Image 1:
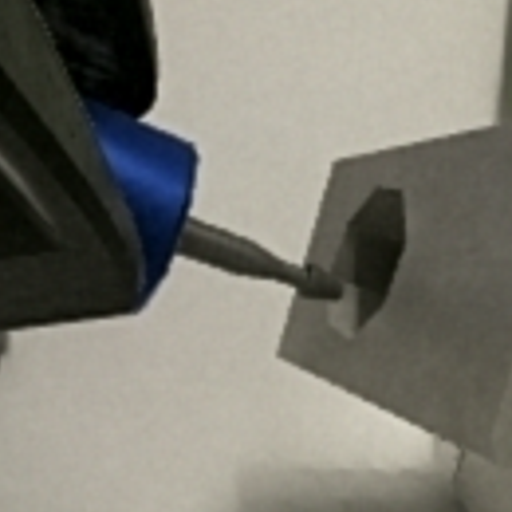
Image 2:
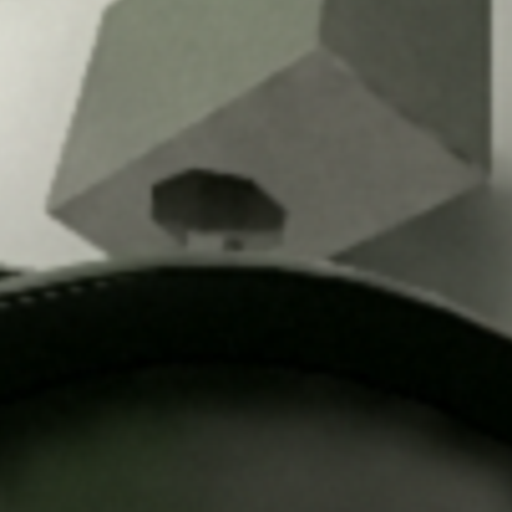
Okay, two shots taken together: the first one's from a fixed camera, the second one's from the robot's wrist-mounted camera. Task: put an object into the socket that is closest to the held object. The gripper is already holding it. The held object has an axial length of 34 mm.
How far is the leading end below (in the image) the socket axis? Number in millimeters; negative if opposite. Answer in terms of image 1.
+4.0

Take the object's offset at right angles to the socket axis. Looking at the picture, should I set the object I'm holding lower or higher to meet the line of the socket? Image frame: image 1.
higher

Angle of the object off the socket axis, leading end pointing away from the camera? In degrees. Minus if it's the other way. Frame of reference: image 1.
0

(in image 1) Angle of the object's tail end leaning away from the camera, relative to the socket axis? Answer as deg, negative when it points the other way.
0

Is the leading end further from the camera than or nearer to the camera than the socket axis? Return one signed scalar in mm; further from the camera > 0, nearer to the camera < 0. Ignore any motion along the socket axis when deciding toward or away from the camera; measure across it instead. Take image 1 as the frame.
+1.0
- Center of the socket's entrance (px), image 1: [363, 261]
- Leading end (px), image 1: [341, 293]
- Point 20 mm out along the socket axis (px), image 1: [184, 198]
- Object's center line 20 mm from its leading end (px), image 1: [163, 228]
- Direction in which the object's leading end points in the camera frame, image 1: [0.86, 0.28, 0.43]
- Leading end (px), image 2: [233, 242]
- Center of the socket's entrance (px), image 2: [217, 214]
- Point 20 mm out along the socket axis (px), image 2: [188, 374]
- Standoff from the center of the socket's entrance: 0.9 mm
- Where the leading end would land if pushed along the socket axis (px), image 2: [234, 235]
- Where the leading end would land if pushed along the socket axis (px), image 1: [348, 295]

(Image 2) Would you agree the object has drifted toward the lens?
No

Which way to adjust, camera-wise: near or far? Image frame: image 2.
Near.

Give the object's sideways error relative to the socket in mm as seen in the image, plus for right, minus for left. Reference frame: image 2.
+2.5 mm

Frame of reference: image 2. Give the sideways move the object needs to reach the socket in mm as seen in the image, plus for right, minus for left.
-2.5 mm
